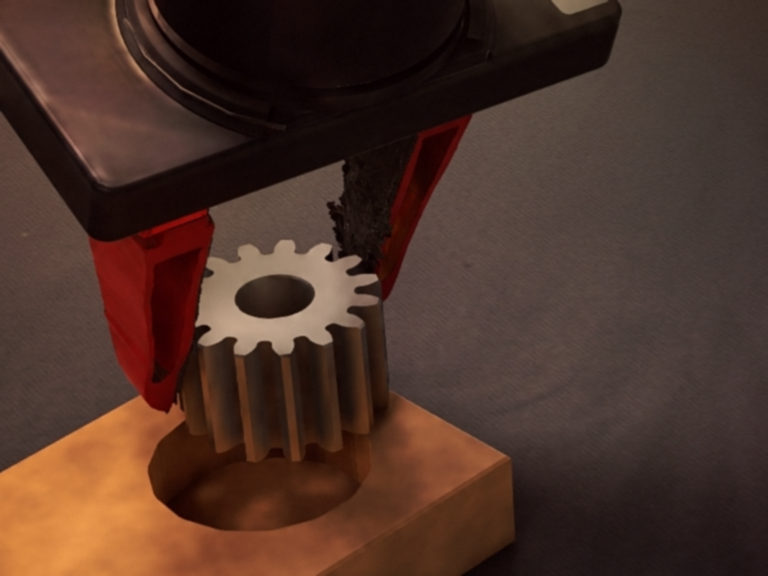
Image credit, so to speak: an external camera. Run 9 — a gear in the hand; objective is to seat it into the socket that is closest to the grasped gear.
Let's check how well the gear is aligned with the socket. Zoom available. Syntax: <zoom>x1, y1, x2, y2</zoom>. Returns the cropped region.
<zoom>60, 116, 520, 576</zoom>
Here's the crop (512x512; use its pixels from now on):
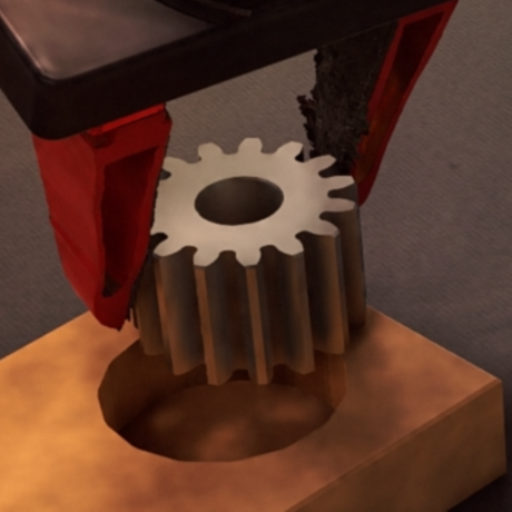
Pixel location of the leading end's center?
(251, 317)
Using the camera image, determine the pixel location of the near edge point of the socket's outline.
(229, 461)
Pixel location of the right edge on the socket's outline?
(347, 372)
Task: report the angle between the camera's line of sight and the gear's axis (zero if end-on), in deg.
55
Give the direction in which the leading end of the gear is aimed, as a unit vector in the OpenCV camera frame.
[0.07, 0.84, 0.54]
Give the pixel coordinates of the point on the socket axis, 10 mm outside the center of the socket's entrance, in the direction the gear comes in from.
(217, 339)
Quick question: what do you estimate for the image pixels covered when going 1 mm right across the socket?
5.7
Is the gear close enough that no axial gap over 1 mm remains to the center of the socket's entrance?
Yes
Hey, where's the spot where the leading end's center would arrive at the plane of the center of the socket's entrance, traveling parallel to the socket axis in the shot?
(251, 320)
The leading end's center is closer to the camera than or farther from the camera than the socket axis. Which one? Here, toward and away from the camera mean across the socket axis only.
Farther
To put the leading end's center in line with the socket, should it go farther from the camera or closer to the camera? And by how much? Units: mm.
18.8 mm closer
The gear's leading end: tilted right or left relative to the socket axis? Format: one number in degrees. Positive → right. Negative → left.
0
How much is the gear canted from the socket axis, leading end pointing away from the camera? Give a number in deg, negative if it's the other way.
0
